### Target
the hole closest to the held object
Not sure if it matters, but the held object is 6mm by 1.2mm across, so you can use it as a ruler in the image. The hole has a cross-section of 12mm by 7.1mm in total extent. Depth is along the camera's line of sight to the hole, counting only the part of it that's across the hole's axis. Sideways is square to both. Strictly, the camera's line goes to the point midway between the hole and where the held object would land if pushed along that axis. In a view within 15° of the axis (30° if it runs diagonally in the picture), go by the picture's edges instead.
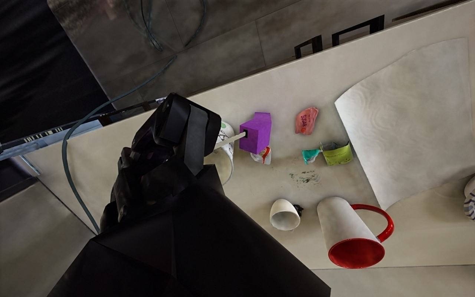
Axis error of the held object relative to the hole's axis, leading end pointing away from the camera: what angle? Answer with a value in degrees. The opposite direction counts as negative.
+2
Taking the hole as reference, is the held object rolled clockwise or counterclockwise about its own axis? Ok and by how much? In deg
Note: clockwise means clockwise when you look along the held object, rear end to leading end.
Unclear from this view: probably between 33 degrees clockwise and 41 degrees counterclockwise. A closer look or another angle would help.
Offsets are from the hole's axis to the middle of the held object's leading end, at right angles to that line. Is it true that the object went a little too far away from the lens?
No
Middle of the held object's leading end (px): [245, 133]
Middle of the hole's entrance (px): [245, 133]
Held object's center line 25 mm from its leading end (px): [234, 138]
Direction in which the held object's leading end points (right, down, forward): [0.60, -0.31, 0.73]
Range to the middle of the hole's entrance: 24.0 cm
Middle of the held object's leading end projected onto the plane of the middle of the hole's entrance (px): [247, 132]
